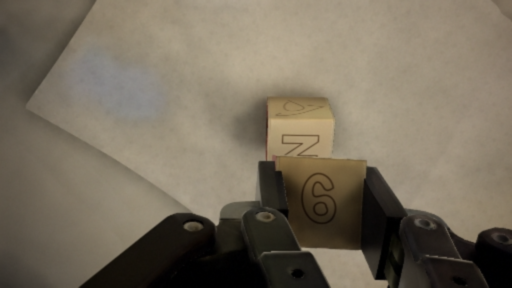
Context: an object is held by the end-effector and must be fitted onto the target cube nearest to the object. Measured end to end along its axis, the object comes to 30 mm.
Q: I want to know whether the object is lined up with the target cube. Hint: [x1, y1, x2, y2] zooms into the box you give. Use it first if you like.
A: [200, 18, 470, 288]
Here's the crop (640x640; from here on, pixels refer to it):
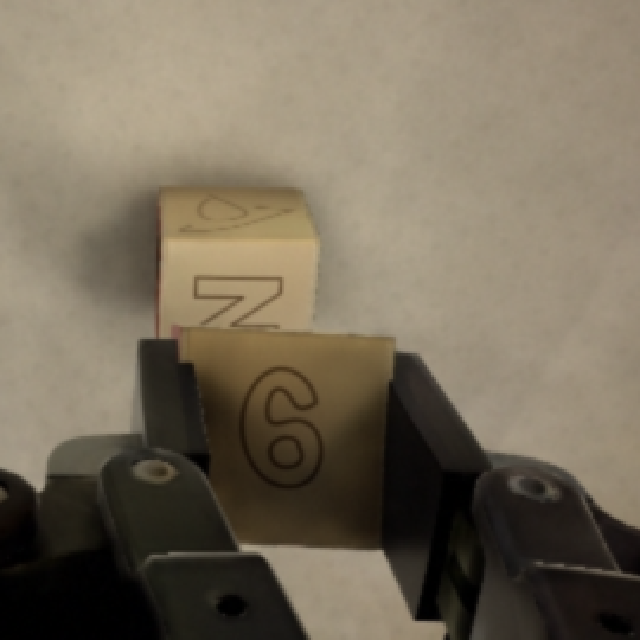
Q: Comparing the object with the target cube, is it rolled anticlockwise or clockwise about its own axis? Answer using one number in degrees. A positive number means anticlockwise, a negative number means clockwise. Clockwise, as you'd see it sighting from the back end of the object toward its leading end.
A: -2
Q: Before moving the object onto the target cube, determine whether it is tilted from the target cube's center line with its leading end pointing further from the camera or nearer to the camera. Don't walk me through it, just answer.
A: Further
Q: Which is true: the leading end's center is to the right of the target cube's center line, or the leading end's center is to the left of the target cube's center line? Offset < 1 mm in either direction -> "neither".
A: neither
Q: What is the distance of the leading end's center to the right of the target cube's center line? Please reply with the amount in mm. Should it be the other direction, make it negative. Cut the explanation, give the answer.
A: 0.2
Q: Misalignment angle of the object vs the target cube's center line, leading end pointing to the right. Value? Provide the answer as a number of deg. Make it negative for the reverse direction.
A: -6
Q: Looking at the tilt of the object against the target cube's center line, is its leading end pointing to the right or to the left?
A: Left
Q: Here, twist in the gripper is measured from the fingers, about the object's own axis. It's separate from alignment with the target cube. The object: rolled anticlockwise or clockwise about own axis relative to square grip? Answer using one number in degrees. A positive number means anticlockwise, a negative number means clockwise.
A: 0
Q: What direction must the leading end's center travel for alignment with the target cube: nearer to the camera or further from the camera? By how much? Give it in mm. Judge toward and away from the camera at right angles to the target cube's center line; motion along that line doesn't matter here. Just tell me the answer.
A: 2.4 mm nearer
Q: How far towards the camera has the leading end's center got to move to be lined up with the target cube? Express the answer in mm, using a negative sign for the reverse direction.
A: 2.4
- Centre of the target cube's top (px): (236, 311)
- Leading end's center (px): (256, 419)
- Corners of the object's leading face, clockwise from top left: (171, 323), (351, 333), (342, 514), (161, 505)
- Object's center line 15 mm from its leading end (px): (269, 428)
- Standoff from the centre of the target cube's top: 35.2 mm
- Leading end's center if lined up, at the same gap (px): (253, 407)
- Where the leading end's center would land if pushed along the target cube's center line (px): (240, 322)
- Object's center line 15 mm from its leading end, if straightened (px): (265, 471)
